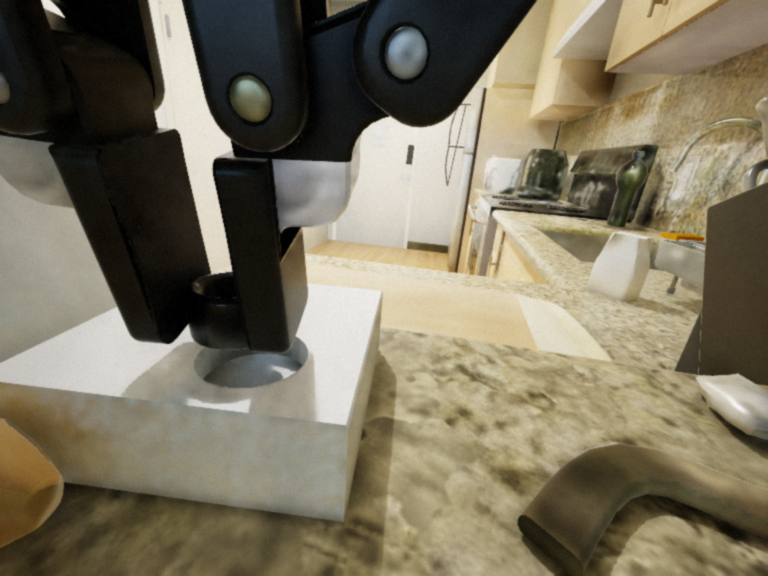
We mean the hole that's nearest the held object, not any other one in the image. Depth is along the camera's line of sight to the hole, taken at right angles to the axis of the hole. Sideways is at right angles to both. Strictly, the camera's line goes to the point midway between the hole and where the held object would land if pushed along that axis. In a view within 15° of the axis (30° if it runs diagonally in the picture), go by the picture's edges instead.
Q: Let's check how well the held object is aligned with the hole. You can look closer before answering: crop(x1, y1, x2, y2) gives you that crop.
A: crop(90, 210, 360, 480)
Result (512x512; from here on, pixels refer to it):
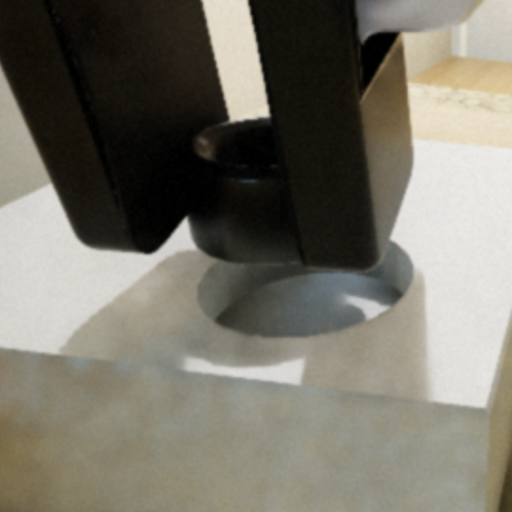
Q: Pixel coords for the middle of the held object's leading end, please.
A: (282, 225)
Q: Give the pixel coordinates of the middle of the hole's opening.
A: (311, 274)
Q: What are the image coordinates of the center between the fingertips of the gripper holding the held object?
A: (269, 208)
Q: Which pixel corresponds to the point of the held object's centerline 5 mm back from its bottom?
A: (279, 189)
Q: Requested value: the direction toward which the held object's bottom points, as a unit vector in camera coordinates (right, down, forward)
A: [-0.08, 0.93, 0.36]
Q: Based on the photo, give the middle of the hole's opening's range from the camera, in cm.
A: 8.3 cm
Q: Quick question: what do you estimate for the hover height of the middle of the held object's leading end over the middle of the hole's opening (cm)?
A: 0.33 cm
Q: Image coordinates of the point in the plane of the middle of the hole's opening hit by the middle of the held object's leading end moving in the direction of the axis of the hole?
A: (284, 248)
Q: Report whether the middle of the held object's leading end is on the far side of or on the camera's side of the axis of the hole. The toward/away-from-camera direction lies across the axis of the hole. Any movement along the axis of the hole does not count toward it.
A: far side
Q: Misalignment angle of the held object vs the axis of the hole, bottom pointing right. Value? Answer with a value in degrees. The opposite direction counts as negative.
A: 0
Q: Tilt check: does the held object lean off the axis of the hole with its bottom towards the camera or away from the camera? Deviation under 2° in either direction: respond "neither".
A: neither
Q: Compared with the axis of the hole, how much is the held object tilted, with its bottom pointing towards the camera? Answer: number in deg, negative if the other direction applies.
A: 0
